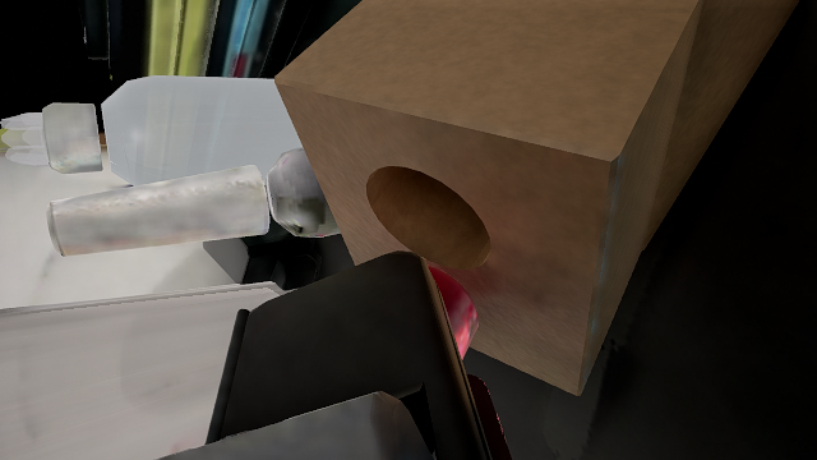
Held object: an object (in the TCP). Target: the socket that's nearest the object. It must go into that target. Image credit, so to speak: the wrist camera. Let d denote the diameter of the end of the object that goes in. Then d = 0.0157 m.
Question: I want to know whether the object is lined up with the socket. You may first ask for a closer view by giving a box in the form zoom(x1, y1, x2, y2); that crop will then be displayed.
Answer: zoom(210, 50, 570, 410)
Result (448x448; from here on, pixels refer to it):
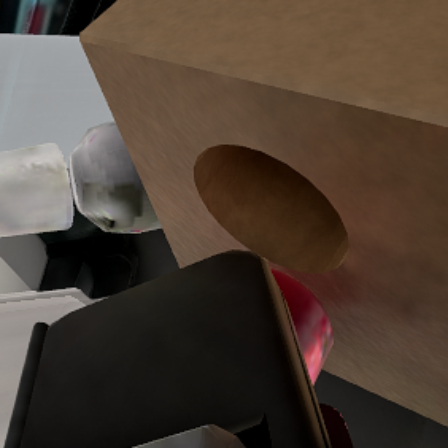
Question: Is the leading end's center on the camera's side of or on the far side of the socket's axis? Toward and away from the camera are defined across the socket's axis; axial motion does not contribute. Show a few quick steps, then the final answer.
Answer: Leading end at (283, 305), socket at (267, 213)
Gap along the axis ≈ 2.9 mm
Pushed straight in, it lands at (296, 285)
Its miss has a component of 43.7 px away from the camera
Scale that way ≈ 4.58 px/mm
Offset = 43.7 / 4.58 = 9.5 mm
Final answer: Far side
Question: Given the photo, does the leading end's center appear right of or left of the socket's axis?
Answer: Right
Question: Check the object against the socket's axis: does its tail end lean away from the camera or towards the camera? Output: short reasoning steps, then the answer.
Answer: If it were straight, the object would be seen about 65° from end-on
It's seen about 57° from end-on
Its tail end leans 65 - 57 = 8° towards the camera, so its leading end points away from the camera
Final answer: Towards
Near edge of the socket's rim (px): (293, 167)
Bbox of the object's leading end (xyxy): [230, 257, 339, 350]
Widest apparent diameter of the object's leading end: 126 px
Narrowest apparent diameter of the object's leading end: 68 px
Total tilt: 9°
